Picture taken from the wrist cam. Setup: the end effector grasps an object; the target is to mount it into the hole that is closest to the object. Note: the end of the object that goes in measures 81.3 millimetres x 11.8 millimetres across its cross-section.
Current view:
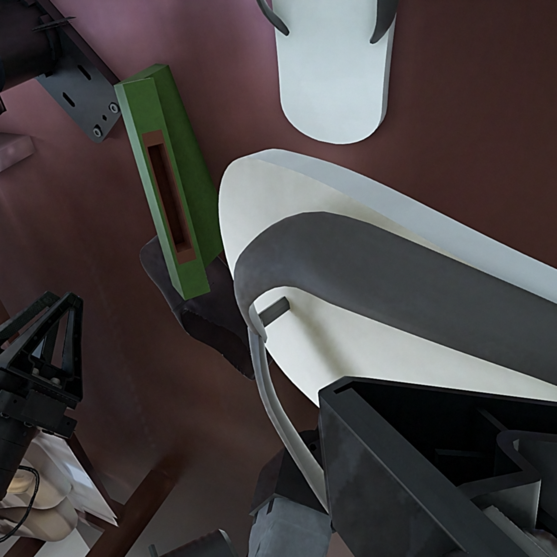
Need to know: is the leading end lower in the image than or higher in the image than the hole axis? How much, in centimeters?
Higher, 0.8 cm
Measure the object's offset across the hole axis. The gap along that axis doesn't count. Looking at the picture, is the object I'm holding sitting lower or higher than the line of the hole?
higher
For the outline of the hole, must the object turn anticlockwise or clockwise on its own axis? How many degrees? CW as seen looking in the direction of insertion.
Clockwise, 0.6°
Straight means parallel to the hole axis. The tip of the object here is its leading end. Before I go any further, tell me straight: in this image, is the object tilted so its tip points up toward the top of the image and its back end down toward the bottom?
Yes
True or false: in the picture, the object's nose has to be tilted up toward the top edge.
False
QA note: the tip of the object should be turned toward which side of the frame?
Right
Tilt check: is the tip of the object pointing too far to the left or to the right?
left
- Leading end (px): (234, 243)
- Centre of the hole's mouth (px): (170, 199)
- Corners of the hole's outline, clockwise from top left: (146, 147), (163, 142), (192, 248), (177, 253)
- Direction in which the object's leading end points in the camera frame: [-0.51, -0.32, 0.80]
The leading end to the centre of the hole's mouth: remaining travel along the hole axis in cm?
Hard to tell from this far: probably 14.2 to 18.5 cm. A closer look would help.
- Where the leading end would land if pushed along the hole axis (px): (155, 190)
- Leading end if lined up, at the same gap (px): (256, 257)
